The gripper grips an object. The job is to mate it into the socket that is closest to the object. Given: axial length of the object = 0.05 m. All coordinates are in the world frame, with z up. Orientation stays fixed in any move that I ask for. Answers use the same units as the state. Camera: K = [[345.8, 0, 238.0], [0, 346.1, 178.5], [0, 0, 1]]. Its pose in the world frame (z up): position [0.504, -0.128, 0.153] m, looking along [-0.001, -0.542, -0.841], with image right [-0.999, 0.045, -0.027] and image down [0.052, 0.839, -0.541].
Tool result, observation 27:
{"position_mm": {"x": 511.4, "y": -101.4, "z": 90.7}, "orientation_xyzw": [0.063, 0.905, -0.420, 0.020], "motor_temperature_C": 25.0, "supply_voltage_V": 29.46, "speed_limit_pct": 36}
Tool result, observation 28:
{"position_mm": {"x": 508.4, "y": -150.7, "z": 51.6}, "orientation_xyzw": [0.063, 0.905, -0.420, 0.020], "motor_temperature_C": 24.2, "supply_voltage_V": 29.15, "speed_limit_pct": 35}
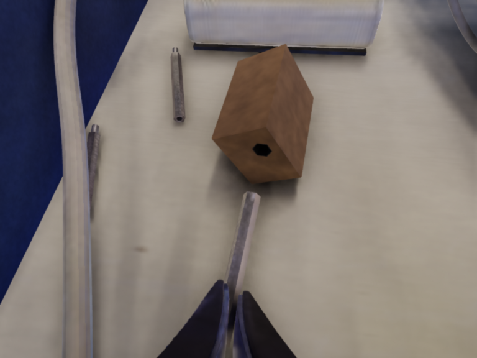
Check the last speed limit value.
35%
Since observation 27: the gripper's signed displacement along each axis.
{"x": -3.0, "y": -49.3, "z": -39.1}
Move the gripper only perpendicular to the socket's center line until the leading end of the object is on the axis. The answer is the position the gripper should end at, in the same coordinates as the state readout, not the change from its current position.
{"x": 508.6, "y": -150.8, "z": 52.2}
